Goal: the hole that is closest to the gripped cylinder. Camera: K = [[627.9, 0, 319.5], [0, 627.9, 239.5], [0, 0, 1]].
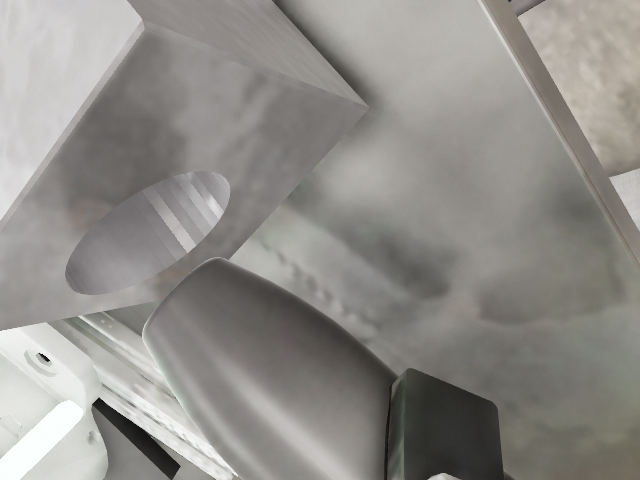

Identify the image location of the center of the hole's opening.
[153, 235]
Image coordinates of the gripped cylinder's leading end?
[179, 294]
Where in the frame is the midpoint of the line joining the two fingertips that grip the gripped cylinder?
[388, 440]
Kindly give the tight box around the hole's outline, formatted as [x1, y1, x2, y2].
[65, 170, 230, 295]
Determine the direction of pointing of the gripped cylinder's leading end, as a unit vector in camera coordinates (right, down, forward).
[-0.75, -0.66, 0.08]
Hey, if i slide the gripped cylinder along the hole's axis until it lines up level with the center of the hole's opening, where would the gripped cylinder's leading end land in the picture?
[145, 246]
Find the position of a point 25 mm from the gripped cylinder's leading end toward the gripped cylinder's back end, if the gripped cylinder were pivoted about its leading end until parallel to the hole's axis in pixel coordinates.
[243, 384]
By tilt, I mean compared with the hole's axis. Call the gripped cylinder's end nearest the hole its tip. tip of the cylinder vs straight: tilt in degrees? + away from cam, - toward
-8°
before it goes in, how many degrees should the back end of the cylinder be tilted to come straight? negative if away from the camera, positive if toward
+8°
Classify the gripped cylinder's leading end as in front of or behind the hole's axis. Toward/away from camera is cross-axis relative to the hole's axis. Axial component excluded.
Behind
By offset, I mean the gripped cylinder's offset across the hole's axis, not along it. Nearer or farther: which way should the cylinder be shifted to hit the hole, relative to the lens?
Nearer
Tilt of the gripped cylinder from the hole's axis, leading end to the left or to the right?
Left
